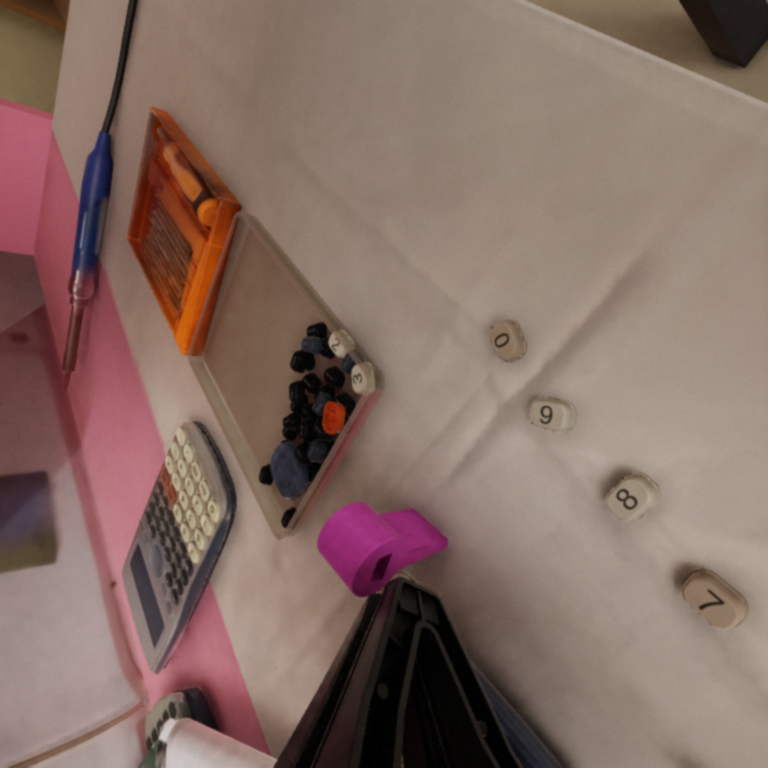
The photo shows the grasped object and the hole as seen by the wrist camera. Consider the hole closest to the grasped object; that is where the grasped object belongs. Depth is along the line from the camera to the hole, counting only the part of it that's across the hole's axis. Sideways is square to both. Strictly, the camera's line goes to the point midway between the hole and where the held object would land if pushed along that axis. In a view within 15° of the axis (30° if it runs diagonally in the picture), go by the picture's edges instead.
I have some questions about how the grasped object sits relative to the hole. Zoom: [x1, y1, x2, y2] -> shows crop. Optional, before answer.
[340, 510, 440, 610]
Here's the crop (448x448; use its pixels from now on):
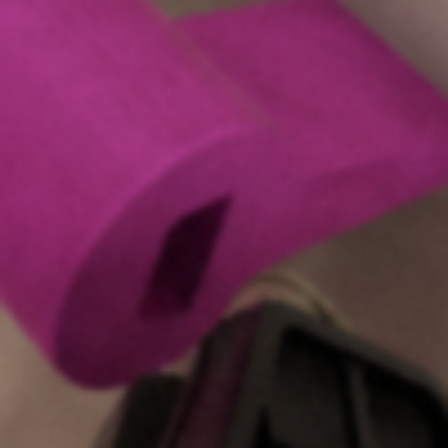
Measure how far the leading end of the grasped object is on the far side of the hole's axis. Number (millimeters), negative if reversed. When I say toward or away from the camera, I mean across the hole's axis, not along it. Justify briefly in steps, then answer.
Leading end at (223, 303), hole at (182, 261)
Gap along the axis ≈ 4.8 mm
Pushed straight in, it lands at (173, 248)
Its miss has a component of 16.5 px nearer to the camera
Scale that way ≈ 8.14 px/mm
Offset = 16.5 / 8.14 = 2.0 mm
Answer: -2.0
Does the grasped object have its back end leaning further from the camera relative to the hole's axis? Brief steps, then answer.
If it were straight, the grasped object would be seen about 63° from end-on
It's seen about 84° from end-on
Its back end leans 84 - 63 = 21° further from the camera, so its leading end points nearer to the camera
Answer: Yes
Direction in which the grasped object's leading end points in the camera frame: [-0.68, -0.64, 0.36]
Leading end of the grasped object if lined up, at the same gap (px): (232, 317)
